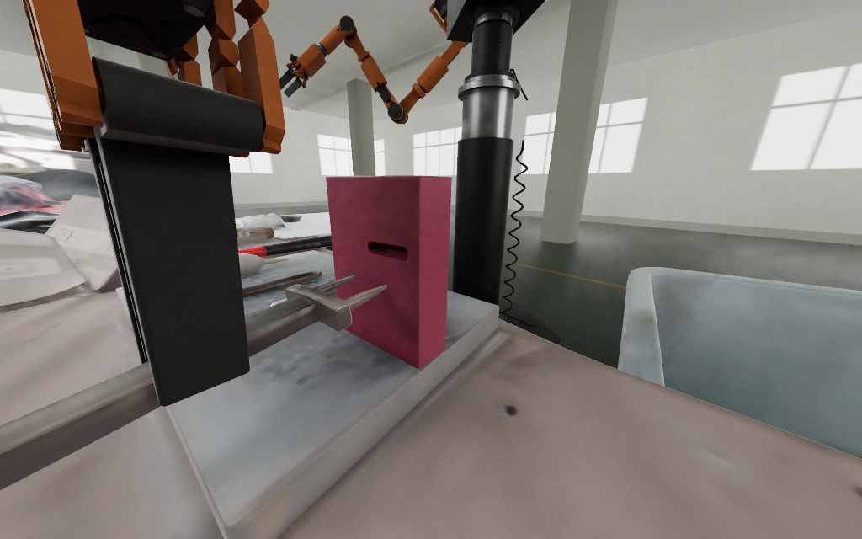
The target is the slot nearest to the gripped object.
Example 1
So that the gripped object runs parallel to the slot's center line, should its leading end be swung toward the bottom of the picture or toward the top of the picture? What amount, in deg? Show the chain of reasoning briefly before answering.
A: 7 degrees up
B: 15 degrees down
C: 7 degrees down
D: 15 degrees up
Leading end at [370, 280]
50 mm back along its center line: [273, 327]
If it were straight, that would be at [270, 313]
The difference has a component of 14.4 px toward the bottom of the picture
At about 2.53 px/mm, that's 14.4 / 2.53 = 5.7 mm
Its tail end leans asin(5.7 / 50) = 7° that way, so its leading end points toward the top of the picture
So: C
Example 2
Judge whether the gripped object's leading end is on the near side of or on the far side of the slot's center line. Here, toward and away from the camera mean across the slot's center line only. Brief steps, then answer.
Leading end at [370, 280], slot at [386, 250]
Gap along the axis ≈ 9.6 mm
Pushed straight in, it lands at [383, 276]
Its miss has a component of 10.3 px to the far side
Scale that way ≈ 1.2 px/mm
Offset = 10.3 / 1.2 = 8.6 mm
So: far side
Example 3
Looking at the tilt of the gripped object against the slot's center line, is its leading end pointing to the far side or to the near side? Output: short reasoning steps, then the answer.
If it were straight, the gripped object would be seen about 54° from end-on
It's seen about 56° from end-on
Its tail end leans 56 - 54 = 2° to the far side, so its leading end points to the near side
So: near side
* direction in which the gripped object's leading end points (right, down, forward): [0.60, -0.34, 0.72]
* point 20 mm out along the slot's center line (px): [355, 257]
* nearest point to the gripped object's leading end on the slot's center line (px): [372, 253]
